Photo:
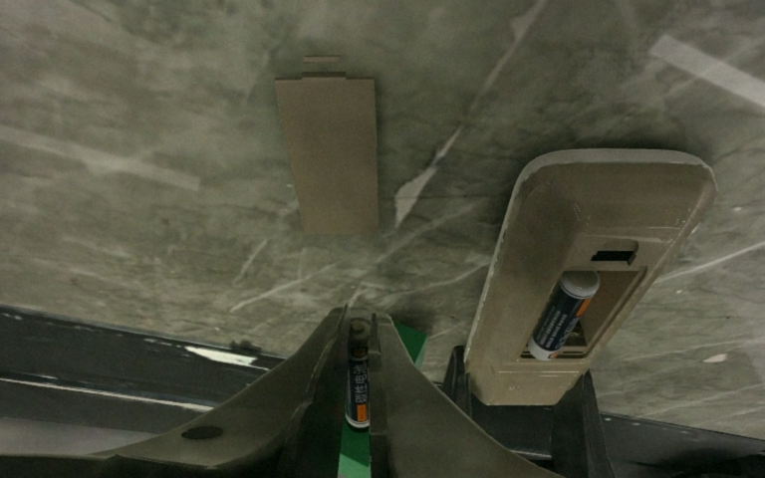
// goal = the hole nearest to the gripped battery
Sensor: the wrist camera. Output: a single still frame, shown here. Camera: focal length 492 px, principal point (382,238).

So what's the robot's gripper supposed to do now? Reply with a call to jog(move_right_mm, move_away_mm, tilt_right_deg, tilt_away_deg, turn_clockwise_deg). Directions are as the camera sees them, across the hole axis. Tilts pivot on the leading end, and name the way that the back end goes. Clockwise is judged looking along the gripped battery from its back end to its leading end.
jog(0.0, 0.4, 0, -12, 0)

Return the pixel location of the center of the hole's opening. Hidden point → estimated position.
(361,416)

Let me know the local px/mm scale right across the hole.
2.9

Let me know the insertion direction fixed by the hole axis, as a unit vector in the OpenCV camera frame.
[-0.02, 0.64, 0.77]

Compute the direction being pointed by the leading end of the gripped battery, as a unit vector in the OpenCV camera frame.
[-0.01, 0.79, 0.62]

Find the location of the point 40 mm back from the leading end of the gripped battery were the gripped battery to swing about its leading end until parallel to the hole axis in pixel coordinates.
(359,361)

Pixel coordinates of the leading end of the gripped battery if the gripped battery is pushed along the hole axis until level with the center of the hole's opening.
(361,417)
